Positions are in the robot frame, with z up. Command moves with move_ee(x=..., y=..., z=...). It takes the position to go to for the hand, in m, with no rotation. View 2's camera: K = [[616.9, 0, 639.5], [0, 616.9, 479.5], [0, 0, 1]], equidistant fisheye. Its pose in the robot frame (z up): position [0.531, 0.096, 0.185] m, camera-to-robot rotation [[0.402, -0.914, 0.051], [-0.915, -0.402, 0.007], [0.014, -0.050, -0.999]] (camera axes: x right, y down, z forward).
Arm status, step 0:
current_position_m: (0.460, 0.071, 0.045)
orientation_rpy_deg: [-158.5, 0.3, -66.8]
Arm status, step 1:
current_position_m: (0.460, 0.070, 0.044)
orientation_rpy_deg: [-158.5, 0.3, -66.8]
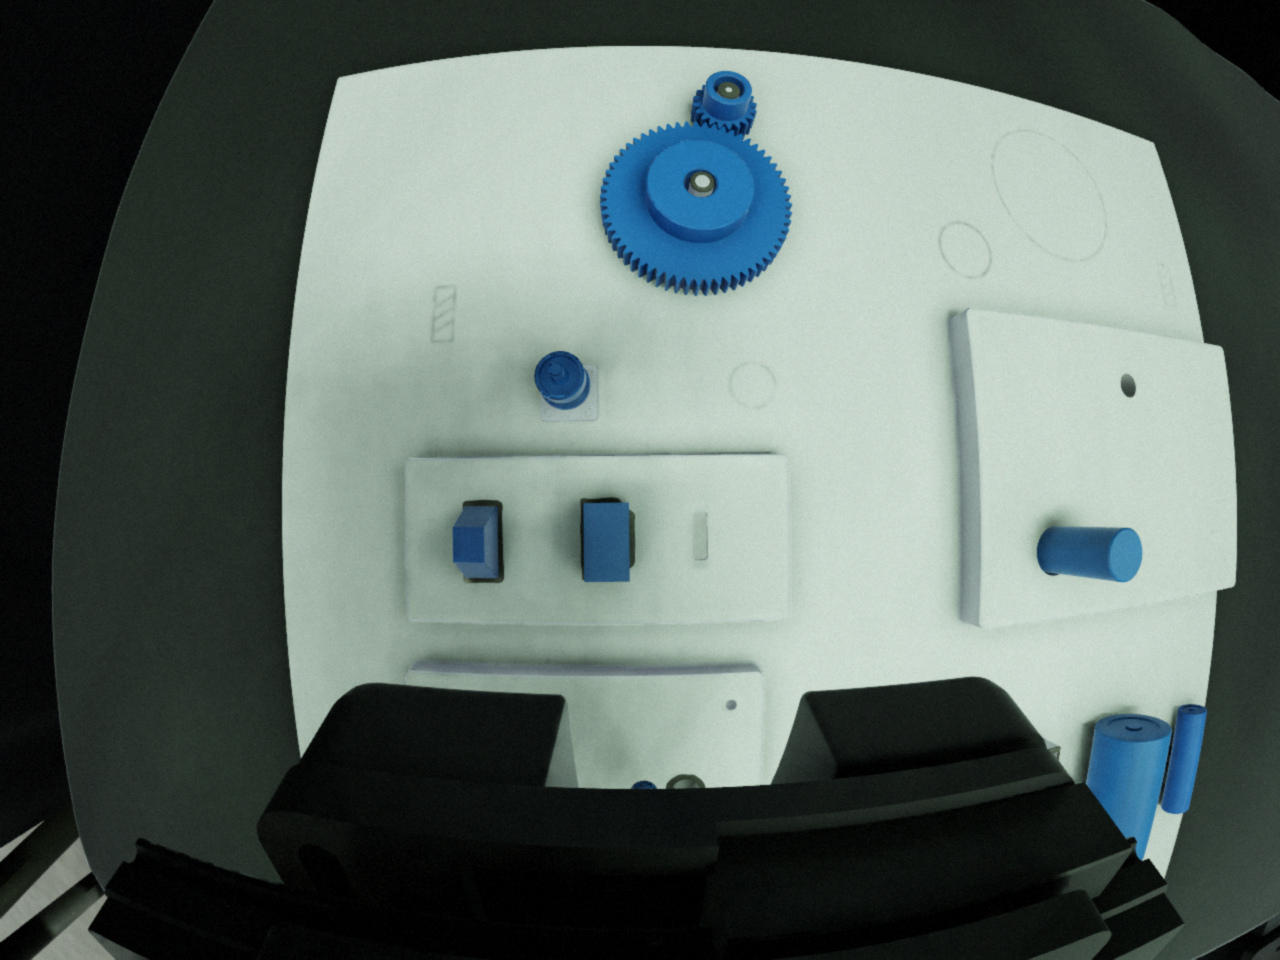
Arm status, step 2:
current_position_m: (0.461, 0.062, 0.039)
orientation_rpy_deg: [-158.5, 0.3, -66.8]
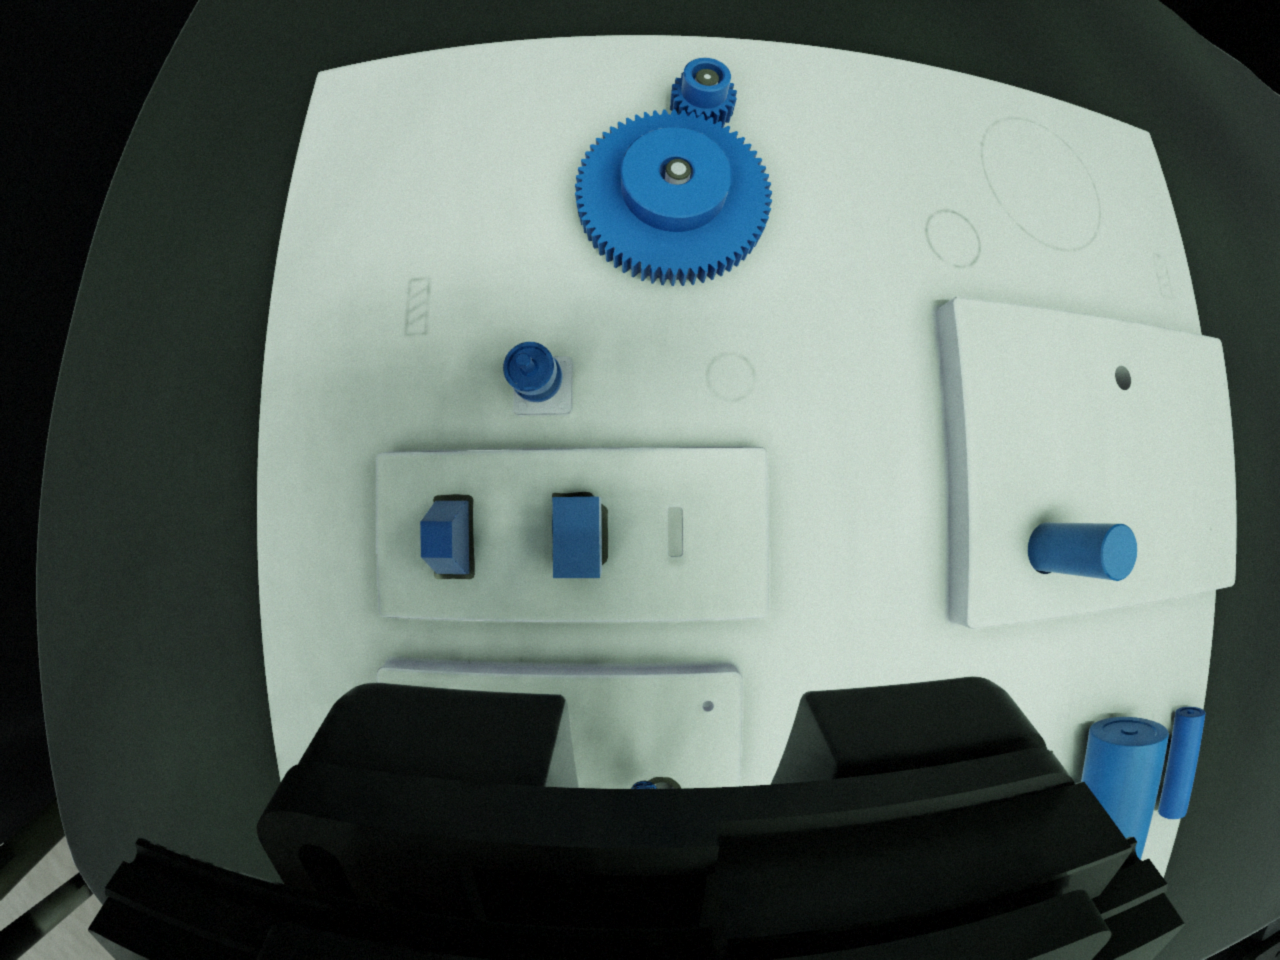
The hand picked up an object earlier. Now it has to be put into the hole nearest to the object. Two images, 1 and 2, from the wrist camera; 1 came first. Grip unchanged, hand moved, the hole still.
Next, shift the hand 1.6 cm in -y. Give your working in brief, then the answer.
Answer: Now at (0.461, 0.062, 0.039)
Move by (0.000, -0.016, 0.000)
x: 0.461 + 0.000 = 0.461
y: 0.062 - 0.016 = 0.046
z: 0.039 + 0.000 = 0.039
So: move_ee(x=0.461, y=0.046, z=0.039)
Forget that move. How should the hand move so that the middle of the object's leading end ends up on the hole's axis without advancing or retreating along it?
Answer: move_ee(x=0.459, y=0.055, z=0.039)
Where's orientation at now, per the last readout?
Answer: [-158.5, 0.3, -66.8]
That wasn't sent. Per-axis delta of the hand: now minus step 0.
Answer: (0.001, -0.009, -0.006)
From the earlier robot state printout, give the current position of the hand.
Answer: (0.461, 0.062, 0.039)
